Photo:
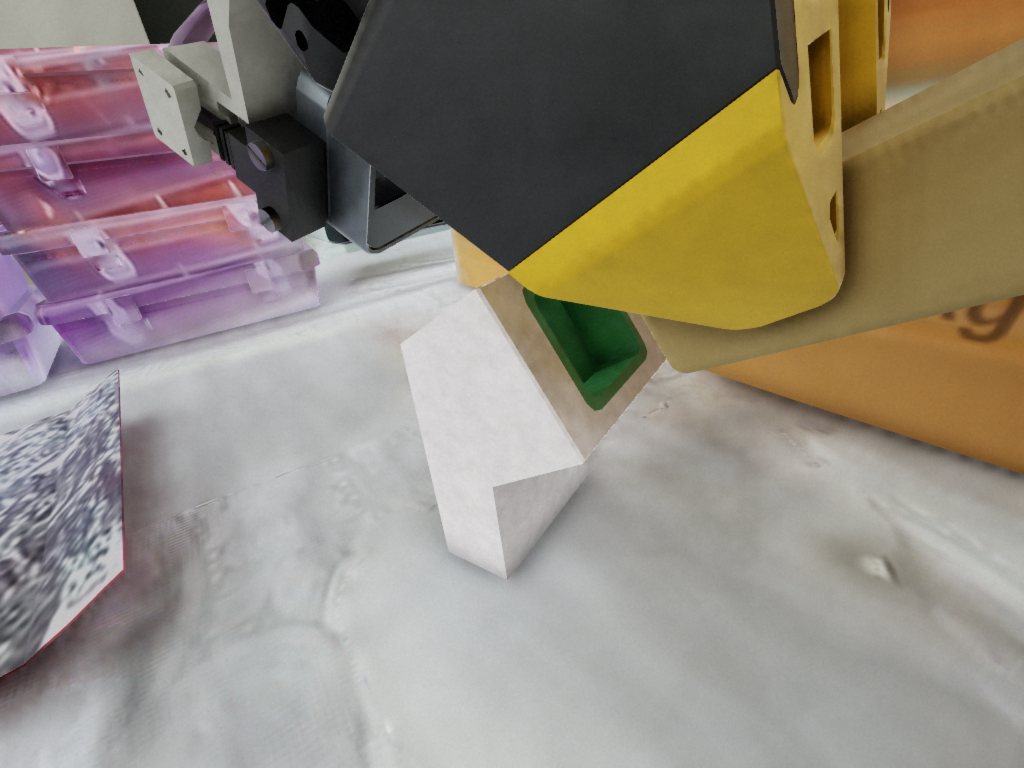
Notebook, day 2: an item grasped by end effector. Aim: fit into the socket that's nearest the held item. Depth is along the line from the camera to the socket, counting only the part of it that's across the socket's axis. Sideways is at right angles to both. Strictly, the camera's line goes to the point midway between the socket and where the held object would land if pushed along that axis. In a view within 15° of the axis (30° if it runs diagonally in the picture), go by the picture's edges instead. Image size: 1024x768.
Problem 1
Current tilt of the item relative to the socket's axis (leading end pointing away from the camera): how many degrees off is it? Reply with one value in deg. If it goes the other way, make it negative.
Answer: +6
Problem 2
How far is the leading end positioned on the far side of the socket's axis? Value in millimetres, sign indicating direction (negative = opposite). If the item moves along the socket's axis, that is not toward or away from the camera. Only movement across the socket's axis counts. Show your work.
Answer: Leading end at (668, 298), socket at (592, 324)
Gap along the axis ≈ 18.6 mm
Pushed straight in, it lands at (597, 333)
Its miss has a component of 0.7 px away from the camera
Scale that way ≈ 2.4 px/mm
Offset = 0.7 / 2.4 = 0.3 mm
So: +0.3
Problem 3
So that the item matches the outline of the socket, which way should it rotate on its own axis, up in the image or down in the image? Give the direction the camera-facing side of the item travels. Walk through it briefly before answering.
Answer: Across its leading end, its midline runs from (640, 249) to (694, 345)
Matched to the socket, that would run from (643, 246) to (692, 348)
So it's rolled about 7° down in the image
So: Up
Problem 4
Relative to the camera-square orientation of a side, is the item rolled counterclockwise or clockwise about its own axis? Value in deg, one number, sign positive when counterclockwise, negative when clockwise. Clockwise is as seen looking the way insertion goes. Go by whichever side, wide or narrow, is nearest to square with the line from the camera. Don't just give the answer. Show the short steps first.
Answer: Across its leading end, its midline runs from (640, 249) to (694, 345)
Square to the camera, that would run from (648, 244) to (687, 351)
So it's rolled about 18° counterclockwise
So: +18
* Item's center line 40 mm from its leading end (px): (915, 204)
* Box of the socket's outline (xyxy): [529, 258, 642, 402]
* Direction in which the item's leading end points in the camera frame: [-0.61, 0.19, 0.77]
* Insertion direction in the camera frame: [-0.65, 0.31, 0.69]
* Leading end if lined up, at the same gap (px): (662, 288)
